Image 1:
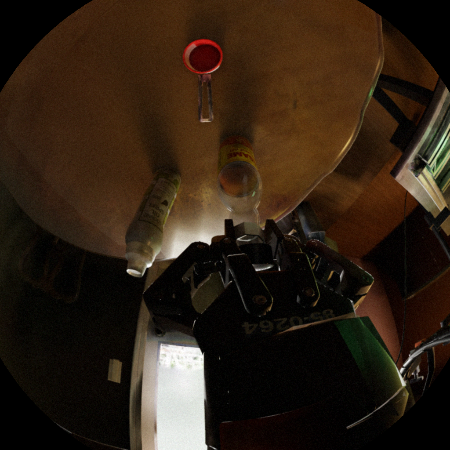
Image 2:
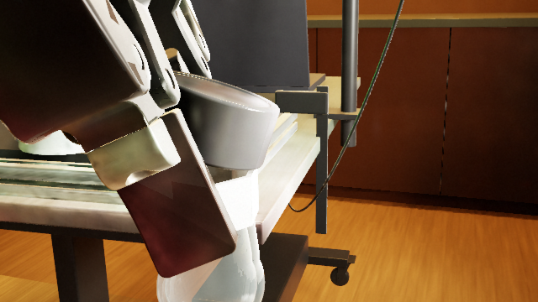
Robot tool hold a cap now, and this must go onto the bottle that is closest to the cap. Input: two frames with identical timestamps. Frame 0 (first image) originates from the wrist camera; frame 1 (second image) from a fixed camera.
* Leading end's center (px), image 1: (251,249)
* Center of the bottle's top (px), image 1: (247,244)
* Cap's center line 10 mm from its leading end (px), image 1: (252,260)
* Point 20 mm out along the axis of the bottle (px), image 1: (249,263)
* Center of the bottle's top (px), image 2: (203,169)
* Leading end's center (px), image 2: (201,147)
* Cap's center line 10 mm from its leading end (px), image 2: (210,113)
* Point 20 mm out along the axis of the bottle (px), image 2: (199,97)
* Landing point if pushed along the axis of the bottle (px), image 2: (202,166)
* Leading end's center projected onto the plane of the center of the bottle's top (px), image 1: (250,244)

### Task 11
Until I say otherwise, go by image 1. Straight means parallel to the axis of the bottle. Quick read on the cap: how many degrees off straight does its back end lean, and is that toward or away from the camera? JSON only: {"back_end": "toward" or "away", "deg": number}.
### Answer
{"back_end": "away", "deg": 18}

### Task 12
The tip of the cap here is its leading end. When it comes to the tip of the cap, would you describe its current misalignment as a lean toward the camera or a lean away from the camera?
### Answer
Toward
